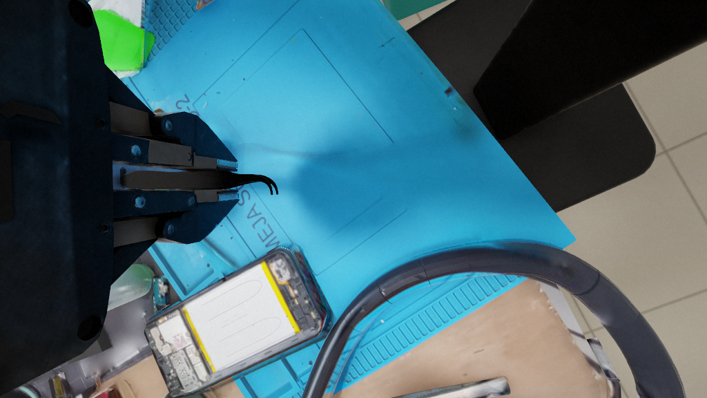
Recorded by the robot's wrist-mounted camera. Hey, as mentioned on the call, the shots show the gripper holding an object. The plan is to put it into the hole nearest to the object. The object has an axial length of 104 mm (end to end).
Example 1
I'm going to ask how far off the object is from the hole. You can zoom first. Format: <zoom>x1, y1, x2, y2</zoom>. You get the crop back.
<zoom>100, 140, 200, 240</zoom>
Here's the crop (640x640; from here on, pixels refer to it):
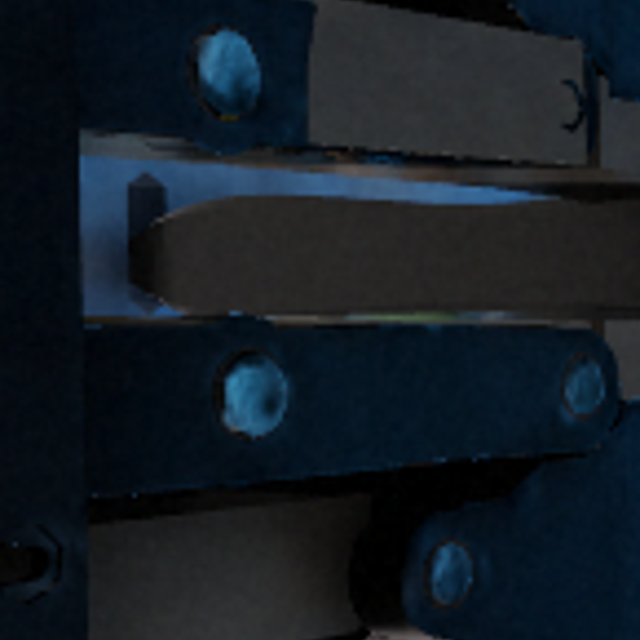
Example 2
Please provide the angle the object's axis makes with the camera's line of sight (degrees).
36
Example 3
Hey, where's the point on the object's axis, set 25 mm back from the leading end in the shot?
[346, 260]
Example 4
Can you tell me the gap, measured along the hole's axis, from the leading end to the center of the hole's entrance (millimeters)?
1.1
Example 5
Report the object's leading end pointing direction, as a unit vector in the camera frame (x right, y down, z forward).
[-0.97, -0.01, 0.26]
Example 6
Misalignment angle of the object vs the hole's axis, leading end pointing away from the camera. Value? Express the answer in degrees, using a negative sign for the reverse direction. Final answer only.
+4
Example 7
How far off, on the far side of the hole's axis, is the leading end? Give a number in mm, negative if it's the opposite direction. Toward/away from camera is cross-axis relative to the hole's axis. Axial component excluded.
-1.7
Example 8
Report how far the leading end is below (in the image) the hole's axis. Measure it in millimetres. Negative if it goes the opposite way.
+1.7
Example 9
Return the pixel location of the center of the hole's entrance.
[147, 243]
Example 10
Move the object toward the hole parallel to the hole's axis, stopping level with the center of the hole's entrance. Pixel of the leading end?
[131, 261]
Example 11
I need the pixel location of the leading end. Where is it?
[140, 261]
